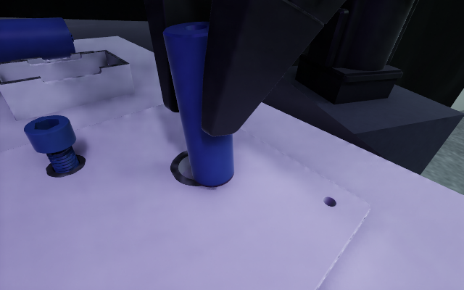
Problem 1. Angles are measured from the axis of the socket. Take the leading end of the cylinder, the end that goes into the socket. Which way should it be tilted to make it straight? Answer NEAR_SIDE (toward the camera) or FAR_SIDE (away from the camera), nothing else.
NEAR_SIDE
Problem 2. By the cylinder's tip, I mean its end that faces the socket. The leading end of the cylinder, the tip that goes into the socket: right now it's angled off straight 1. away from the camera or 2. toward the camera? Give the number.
1
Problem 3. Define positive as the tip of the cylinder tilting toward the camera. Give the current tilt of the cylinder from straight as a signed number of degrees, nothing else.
-2
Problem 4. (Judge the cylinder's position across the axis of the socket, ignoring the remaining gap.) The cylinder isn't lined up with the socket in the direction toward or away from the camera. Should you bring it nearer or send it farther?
Farther
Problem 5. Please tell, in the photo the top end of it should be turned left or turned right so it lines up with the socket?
right
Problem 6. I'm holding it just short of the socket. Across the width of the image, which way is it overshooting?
To the right.
